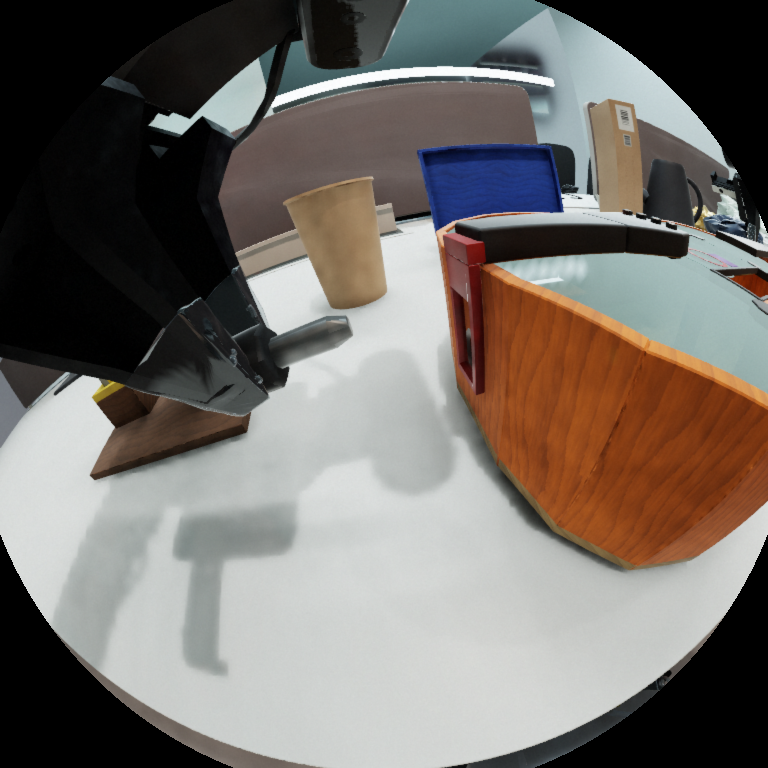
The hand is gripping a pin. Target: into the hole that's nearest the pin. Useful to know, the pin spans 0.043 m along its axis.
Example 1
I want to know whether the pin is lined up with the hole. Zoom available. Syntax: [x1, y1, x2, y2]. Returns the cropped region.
[200, 90, 560, 450]
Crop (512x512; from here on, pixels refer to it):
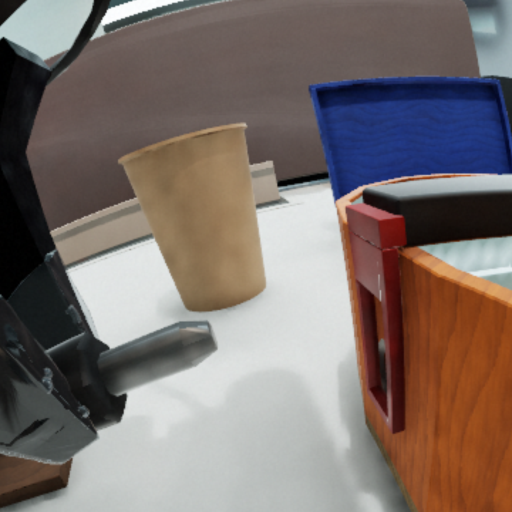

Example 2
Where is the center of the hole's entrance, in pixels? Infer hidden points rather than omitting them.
[375, 350]

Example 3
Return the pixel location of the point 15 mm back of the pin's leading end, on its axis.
[137, 363]

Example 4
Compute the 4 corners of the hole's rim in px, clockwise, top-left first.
[359, 284], [380, 303], [387, 413], [370, 387]

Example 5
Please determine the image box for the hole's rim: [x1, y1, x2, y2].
[359, 284, 387, 413]

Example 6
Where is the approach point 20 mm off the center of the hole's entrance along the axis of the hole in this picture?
[277, 376]

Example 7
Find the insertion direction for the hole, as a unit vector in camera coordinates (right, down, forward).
[0.96, -0.26, -0.02]

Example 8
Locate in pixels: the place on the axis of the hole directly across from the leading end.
[231, 388]

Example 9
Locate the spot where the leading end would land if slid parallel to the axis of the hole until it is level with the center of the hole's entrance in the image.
[370, 294]

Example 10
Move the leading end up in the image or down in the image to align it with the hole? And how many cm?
1.06 cm down

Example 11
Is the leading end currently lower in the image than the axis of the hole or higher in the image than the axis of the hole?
higher

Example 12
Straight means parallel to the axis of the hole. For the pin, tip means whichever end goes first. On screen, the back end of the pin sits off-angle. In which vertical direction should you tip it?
Up

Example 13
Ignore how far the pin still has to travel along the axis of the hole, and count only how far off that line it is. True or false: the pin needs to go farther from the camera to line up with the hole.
True

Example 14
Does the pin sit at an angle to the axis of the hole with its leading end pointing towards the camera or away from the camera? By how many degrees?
2° towards

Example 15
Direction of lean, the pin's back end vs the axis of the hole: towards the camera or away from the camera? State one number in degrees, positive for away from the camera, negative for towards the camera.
2
